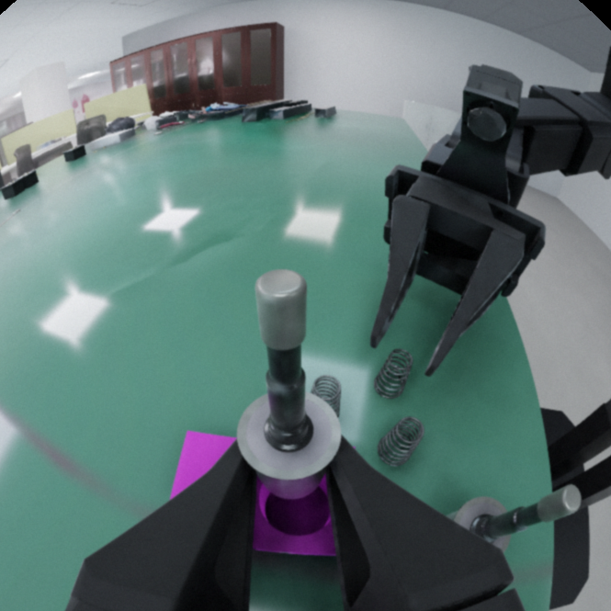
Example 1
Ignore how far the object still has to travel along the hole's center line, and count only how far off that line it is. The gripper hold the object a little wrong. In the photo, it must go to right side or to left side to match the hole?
Right side
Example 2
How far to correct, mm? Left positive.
-2.8 mm
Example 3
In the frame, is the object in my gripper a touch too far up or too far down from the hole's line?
up
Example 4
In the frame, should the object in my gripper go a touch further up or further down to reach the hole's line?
down
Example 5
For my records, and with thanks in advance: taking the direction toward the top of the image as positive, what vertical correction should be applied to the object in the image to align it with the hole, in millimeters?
-11.0 mm
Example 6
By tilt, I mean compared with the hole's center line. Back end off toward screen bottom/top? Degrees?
Toward screen top, 4.7°
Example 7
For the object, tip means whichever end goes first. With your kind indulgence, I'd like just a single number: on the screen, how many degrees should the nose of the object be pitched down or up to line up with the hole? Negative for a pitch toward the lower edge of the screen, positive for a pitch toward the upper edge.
+4.7°
